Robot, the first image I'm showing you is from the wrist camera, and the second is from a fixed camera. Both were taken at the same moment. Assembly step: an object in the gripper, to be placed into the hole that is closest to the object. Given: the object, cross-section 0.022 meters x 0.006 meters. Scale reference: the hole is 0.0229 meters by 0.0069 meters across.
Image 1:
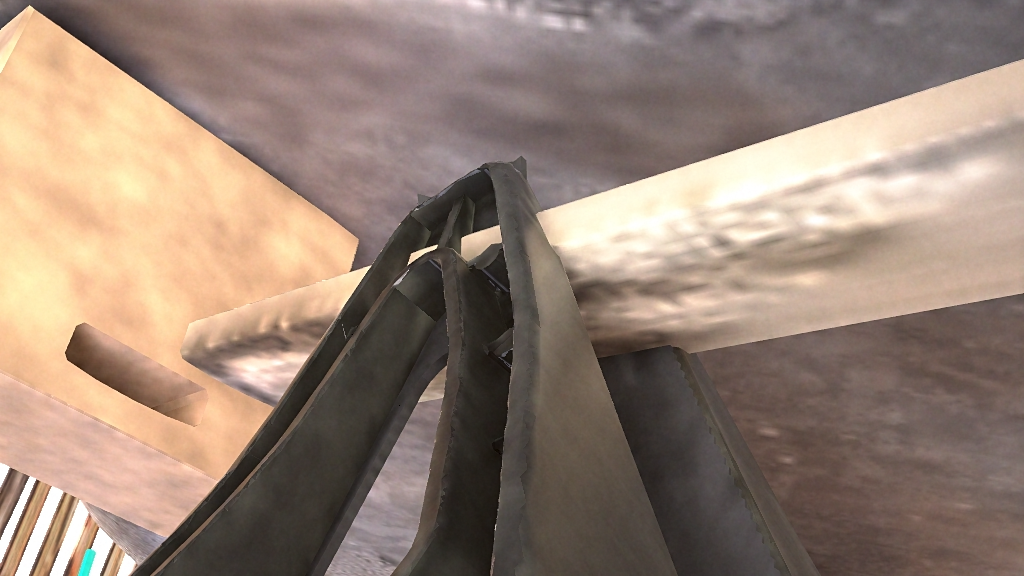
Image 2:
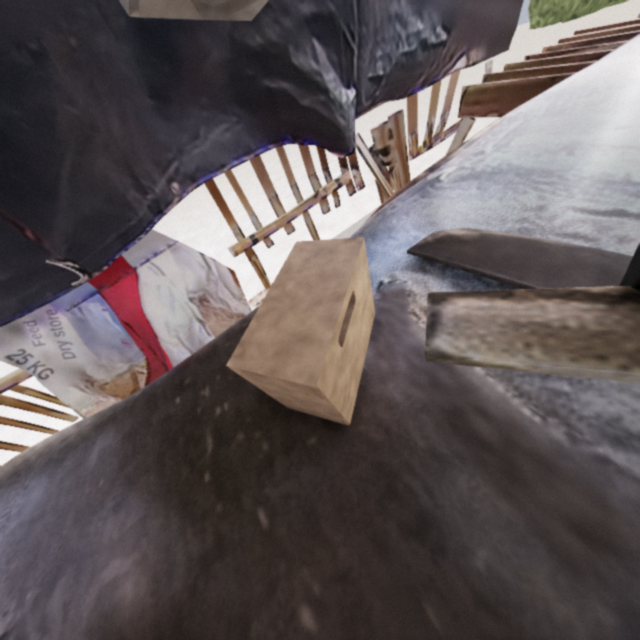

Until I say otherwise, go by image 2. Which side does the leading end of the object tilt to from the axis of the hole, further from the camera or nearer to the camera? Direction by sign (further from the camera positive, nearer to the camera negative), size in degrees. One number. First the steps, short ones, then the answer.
Leading end at [426, 324]
30 mm back along its center line: [567, 328]
If it were straight, that would be at [562, 336]
The difference has a component of 4.8 px nearer to the camera
At about 2.58 px/mm, that's 4.8 / 2.58 = 1.9 mm
Its back end leans asin(1.9 / 30) = 4° that way, so its leading end points further from the camera
Answer: 4
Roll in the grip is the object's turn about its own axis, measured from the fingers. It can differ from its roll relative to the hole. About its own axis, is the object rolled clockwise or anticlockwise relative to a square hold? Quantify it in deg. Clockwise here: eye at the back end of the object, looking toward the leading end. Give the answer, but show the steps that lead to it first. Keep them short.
Across its leading end, its midline runs from [425, 358] to [427, 295]
Square in the fingers, that would run from [424, 356] to [427, 298]
So it's rolled about 8° anticlockwise
Answer: Anticlockwise, 8 deg
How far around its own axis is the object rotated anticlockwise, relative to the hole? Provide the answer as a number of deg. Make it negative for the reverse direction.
3
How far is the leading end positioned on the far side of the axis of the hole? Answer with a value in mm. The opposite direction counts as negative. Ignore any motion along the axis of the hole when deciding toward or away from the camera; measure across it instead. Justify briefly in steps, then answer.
Image 2: leading end at [426, 324], hole at [347, 317]
Image 1: leading end at [254, 374], hole at [139, 377]
Let g be the gap along the axis, d the offset away from image 2's camera, and s the offset downward in image 2
s ≈ 0.0 mm
In image 2 it looks 23.6 mm out along the axis: 0.96 g + 0.29 d = 23.6
In image 1 it looks 4.8 mm across the axis (down is positive): -0.98 d + 0.19 s = 4.8
Solving: g = 26.1 mm, d = -4.9 mm
Answer: -4.9
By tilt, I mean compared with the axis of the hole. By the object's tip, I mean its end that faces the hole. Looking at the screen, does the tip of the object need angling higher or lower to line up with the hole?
Higher
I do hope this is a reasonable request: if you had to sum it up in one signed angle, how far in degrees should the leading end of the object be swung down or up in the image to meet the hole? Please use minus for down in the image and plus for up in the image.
+4°
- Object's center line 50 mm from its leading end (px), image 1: [529, 308]
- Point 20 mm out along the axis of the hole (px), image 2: [405, 322]
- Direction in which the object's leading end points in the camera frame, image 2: [-0.89, -0.02, 0.46]
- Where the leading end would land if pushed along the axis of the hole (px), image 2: [343, 317]
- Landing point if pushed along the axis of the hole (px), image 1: [146, 411]
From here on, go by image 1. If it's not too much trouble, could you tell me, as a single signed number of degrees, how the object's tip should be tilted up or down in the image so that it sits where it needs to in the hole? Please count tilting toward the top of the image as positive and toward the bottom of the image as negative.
-3°
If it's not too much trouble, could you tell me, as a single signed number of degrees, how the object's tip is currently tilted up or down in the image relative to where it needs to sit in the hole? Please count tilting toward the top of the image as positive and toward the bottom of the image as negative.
+3°
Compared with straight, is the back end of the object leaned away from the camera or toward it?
Toward the camera
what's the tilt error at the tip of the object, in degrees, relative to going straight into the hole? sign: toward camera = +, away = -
-4°
